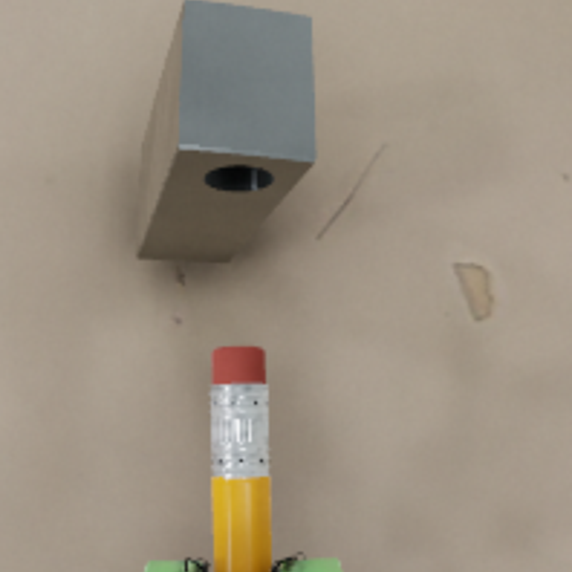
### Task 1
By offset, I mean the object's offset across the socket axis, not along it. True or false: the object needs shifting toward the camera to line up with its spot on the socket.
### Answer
False

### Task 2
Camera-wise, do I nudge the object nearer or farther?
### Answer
farther
